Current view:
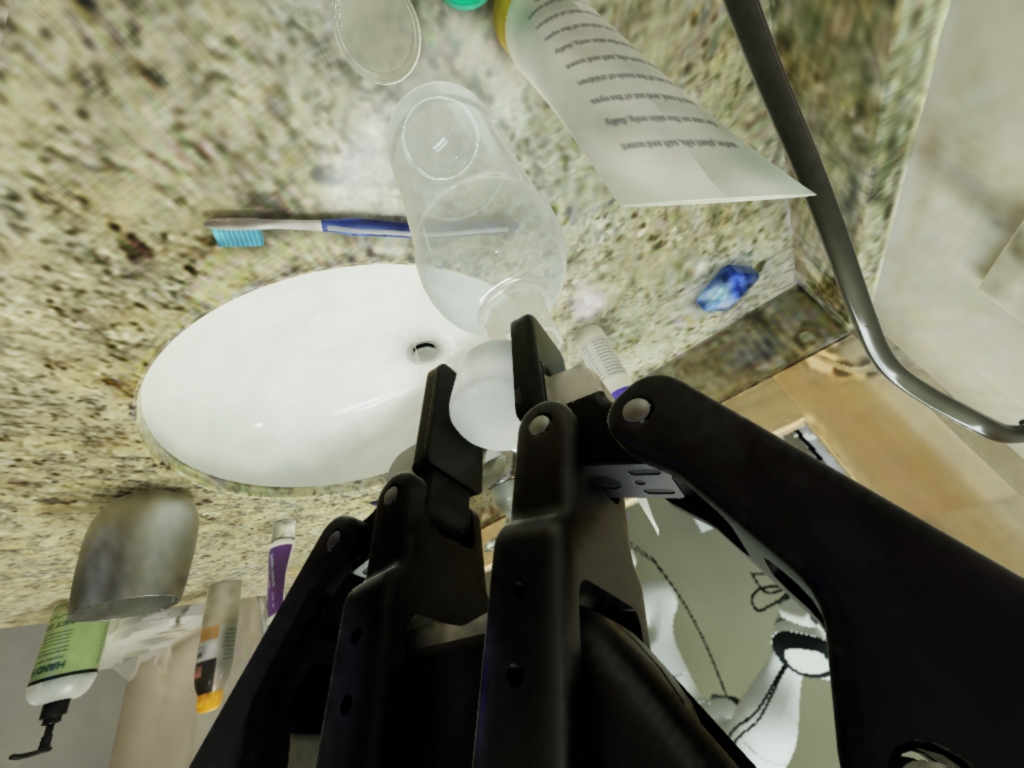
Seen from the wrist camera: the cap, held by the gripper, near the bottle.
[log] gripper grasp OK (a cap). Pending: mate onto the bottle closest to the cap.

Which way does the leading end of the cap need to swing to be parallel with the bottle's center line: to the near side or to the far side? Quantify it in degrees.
25° to the near side

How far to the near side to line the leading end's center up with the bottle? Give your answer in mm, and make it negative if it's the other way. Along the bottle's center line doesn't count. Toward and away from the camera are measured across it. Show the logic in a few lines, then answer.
Leading end at (502,379), bottle at (530,350)
Gap along the axis ≈ 8.9 mm
Pushed straight on, it lands at (495,357)
Its miss has a component of 6.0 px to the near side
Scale that way ≈ 1.77 px/mm
Offset = 6.0 / 1.77 = 3.4 mm
Answer: -3.4

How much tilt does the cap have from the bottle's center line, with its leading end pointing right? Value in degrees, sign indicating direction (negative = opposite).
13

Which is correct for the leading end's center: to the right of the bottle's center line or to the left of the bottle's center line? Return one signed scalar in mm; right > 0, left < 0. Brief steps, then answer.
Leading end at (502,379), bottle at (530,350)
Gap along the axis ≈ 8.9 mm
Pushed straight on, it lands at (495,357)
Its miss has a component of 35.3 px left
Scale that way ≈ 2.99 px/mm
Offset = 35.3 / 2.99 = 11.8 mm
Answer: -11.8

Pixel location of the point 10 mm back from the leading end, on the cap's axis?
(500,398)

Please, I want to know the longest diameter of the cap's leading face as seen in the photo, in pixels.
91

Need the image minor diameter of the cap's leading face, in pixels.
74

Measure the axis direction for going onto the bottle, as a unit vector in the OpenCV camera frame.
[-0.28, -0.80, 0.53]

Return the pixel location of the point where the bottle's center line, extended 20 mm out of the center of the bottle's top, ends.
(550,399)

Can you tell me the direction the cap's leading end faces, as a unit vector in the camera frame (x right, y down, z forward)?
[0.05, -0.59, 0.81]
